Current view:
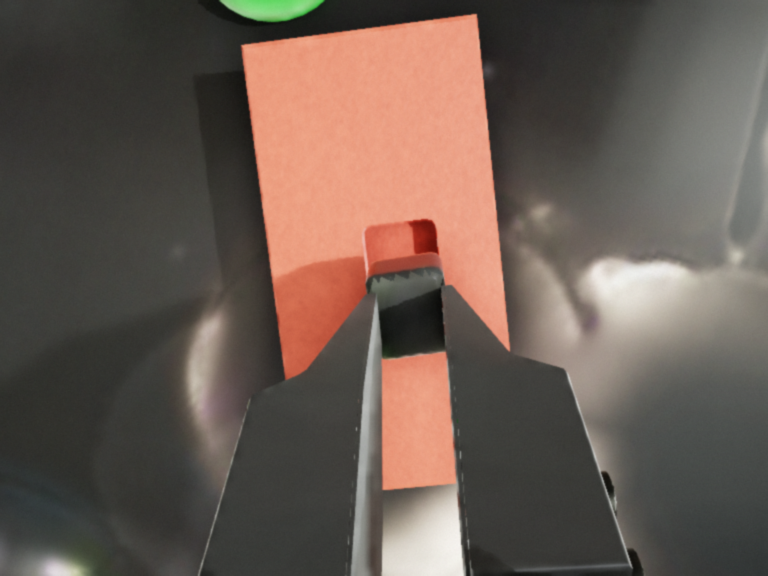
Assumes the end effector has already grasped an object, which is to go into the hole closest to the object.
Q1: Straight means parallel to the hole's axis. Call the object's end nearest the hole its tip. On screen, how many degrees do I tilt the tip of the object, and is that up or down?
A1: 12°, down
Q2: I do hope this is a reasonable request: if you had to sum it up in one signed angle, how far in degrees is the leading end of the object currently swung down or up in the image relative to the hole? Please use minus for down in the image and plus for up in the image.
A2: +12°
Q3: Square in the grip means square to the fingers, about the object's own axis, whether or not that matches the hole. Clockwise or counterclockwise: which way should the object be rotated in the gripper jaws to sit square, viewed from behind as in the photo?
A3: Clockwise
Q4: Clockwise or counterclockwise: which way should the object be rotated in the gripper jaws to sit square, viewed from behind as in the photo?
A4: Clockwise
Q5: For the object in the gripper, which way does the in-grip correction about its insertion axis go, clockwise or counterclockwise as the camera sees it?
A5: clockwise
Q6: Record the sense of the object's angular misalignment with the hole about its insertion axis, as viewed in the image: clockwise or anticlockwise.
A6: anticlockwise
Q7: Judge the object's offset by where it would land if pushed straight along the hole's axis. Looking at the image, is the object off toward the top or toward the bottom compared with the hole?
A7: It's off toward the bottom of the image.
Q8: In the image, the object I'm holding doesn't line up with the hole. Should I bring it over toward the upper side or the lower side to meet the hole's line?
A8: upper
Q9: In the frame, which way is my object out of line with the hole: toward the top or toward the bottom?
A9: bottom
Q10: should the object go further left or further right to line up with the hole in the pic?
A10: further left
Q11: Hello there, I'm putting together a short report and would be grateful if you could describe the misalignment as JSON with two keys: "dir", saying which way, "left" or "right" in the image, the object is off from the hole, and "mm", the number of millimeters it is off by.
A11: {"dir": "right", "mm": 1.6}
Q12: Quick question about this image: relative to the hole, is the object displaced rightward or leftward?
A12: It's displaced rightward.
